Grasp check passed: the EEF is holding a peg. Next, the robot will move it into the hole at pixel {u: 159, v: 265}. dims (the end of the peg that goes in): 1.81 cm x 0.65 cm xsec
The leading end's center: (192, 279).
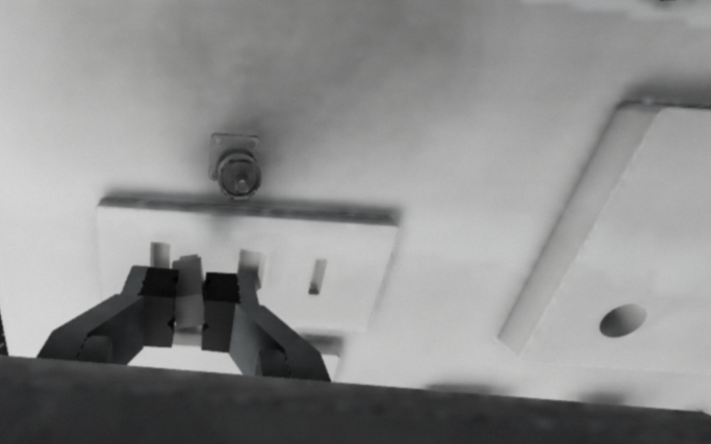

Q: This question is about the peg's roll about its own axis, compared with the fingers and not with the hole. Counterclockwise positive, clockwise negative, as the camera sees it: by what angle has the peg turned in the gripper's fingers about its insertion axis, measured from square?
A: 13°
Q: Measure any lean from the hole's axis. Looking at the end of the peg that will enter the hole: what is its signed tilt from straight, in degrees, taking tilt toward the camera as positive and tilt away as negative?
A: -13°
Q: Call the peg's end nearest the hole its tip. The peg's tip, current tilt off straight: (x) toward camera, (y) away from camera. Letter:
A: y
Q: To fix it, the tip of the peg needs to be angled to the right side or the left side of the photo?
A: It needs to be angled to the left side.
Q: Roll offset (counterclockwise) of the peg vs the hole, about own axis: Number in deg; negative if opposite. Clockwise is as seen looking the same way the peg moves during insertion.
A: +13
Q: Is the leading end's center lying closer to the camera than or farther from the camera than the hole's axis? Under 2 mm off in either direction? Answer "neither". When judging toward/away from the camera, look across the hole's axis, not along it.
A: closer
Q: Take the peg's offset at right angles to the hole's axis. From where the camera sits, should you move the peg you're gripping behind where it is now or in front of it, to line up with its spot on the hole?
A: Behind
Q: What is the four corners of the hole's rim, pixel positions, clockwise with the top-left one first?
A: (150, 241), (170, 243), (168, 286), (149, 285)
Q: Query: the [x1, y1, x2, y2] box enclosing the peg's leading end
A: [179, 254, 205, 303]
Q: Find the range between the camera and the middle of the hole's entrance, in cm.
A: 14.0 cm
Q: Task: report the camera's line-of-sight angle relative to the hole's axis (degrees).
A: 32°
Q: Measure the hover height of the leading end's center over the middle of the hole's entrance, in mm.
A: 14.9 mm
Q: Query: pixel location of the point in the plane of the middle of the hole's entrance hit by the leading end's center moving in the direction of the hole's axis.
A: (194, 258)
